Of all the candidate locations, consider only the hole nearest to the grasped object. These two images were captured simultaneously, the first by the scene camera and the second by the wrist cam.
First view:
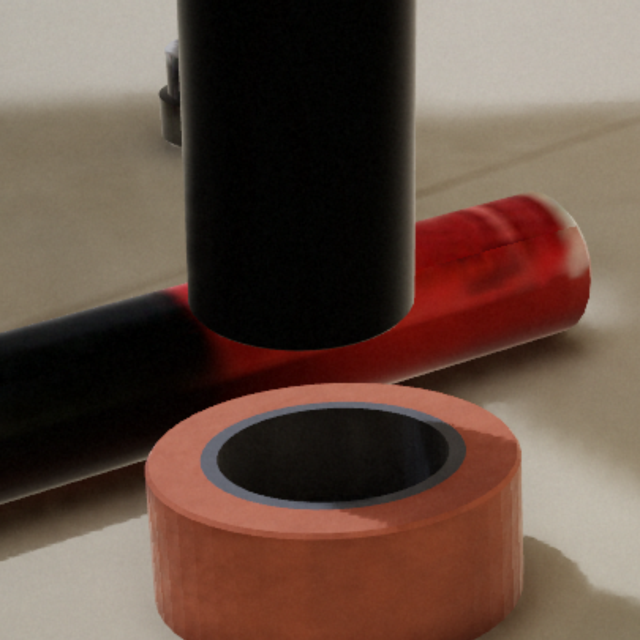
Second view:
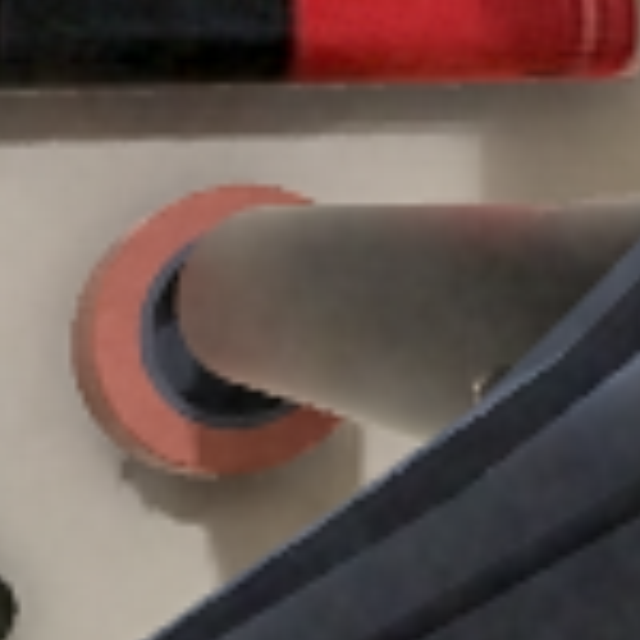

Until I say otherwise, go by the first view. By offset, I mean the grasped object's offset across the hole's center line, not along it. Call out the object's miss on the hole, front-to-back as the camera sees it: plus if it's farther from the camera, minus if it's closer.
+2.5 mm
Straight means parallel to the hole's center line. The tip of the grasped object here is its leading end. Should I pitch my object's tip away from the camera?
No.
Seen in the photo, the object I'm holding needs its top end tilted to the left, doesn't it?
Yes
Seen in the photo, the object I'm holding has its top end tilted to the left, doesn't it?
No
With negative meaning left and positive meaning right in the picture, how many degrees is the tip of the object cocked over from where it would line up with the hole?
-1.9°
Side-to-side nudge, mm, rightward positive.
3.0 mm
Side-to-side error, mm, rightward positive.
-3.0 mm
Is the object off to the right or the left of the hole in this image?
The left
